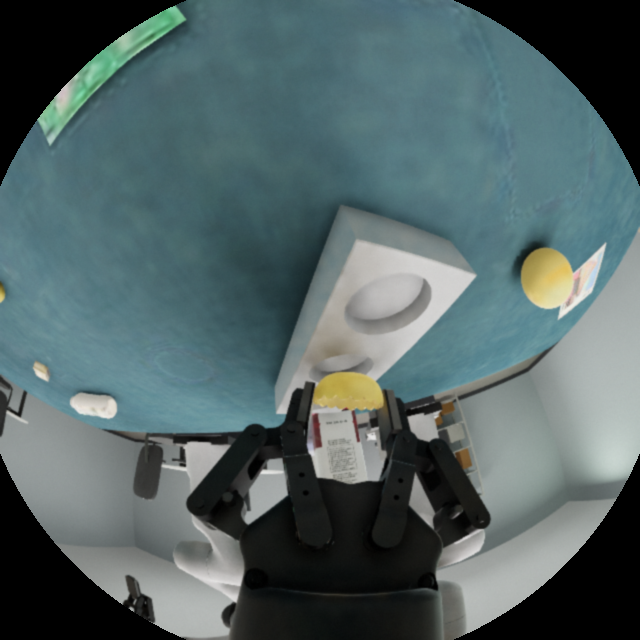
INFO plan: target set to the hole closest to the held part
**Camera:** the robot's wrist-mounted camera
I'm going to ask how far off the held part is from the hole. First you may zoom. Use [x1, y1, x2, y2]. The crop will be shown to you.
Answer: [260, 270, 420, 430]
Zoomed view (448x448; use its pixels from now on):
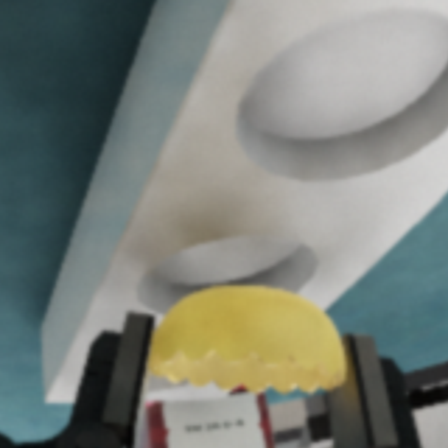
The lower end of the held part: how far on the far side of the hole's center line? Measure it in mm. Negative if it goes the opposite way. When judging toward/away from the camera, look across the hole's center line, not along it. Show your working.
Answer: Leading end at (251, 299), hole at (228, 282)
Gap along the axis ≈ 12.6 mm
Pushed straight in, it lands at (242, 254)
Its miss has a component of 24.1 px to the near side
Scale that way ≈ 1.64 px/mm
Offset = 24.1 / 1.64 = 14.7 mm
Final answer: -14.7
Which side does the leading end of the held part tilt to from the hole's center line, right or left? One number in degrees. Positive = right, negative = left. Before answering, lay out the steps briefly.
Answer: Leading end at (251, 299)
10 mm back along its center line: (248, 339)
If it were straight, that would be at (259, 336)
The difference has a component of 11.0 px left
At about 4.2 px/mm, that's 11.0 / 4.2 = 2.6 mm
Its rear end leans asin(2.6 / 10) = 15° that way, so its leading end points right
Final answer: 15
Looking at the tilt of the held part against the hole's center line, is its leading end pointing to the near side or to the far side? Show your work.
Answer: If it were straight, the held part would be seen about 67° from end-on
It's seen about 75° from end-on
Its rear end leans 75 - 67 = 8° to the far side, so its leading end points to the near side
Final answer: near side
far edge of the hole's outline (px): (235, 315)
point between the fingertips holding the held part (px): (245, 364)
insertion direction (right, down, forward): [-0.13, -0.78, 0.61]
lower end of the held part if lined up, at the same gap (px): (236, 324)
